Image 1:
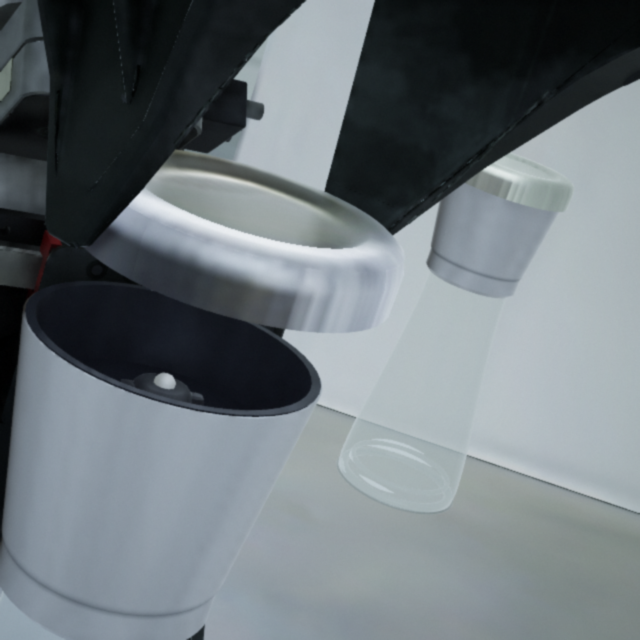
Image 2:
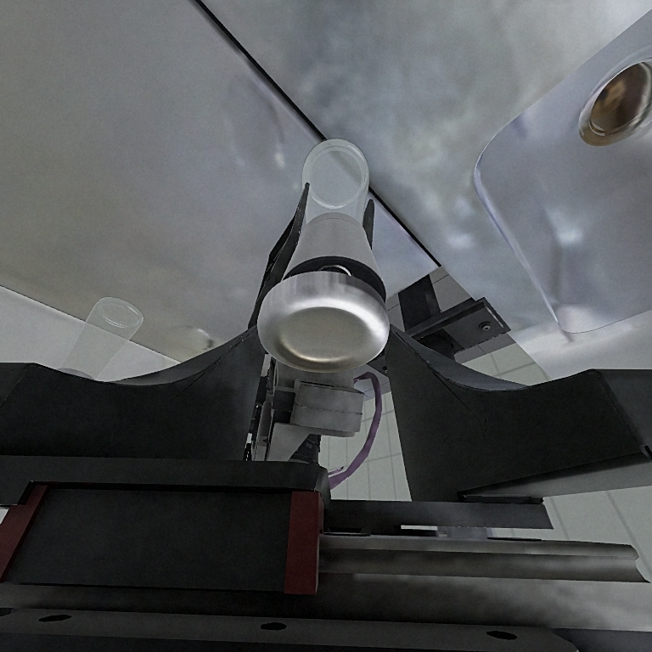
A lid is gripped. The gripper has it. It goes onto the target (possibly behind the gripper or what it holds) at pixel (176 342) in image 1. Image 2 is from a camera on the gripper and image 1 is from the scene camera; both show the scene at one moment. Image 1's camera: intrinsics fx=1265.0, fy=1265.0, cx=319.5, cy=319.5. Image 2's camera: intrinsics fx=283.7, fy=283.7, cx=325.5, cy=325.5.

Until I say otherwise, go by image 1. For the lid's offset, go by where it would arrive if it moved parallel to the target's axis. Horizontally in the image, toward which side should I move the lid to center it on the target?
The left.
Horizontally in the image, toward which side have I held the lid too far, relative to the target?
The right.
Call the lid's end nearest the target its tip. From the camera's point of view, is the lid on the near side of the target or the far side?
The near side.
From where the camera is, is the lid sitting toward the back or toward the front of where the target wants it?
front
